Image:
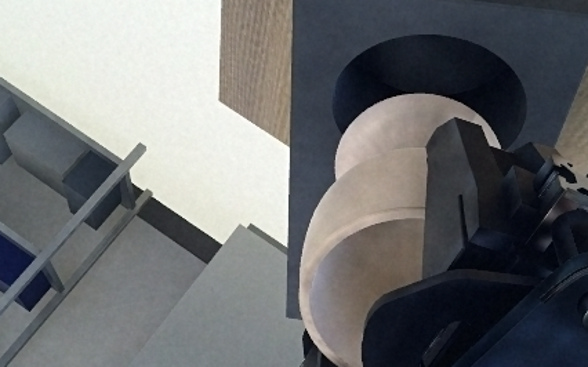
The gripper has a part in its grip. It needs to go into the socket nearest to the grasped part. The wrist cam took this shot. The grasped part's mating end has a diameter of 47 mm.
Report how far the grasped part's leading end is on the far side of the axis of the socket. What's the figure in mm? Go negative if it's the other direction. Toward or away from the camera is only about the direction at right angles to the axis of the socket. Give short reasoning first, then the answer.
Leading end at (418, 167), socket at (427, 111)
Gap along the axis ≈ 19.0 mm
Pushed straight in, it lands at (422, 116)
Its miss has a component of 5.3 px away from the camera
Scale that way ≈ 2.64 px/mm
Offset = 5.3 / 2.64 = 2.0 mm
So: 2.0
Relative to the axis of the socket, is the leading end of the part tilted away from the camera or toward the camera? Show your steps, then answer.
If it were straight, the part would be seen about 48° from end-on
It's seen about 29° from end-on
Its back end leans 48 - 29 = 19° toward the camera, so its leading end points away from the camera
So: away
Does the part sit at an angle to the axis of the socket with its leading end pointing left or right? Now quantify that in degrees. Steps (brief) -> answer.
Leading end at (418, 167)
30 mm back along its center line: (416, 231)
If it were straight, that would be at (410, 261)
The difference has a component of 4.1 px right
At about 4.35 px/mm, that's 4.1 / 4.35 = 0.9 mm
Its back end leans asin(0.9 / 30) = 2° that way, so its leading end points left
So: left, 2°
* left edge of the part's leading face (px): (335, 162)
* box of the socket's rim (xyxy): [332, 34, 527, 175]
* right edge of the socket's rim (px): (526, 117)
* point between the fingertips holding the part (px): (413, 254)
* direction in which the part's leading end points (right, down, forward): [0.12, -0.52, 0.84]
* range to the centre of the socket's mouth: 22.2 cm
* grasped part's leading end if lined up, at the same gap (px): (423, 162)
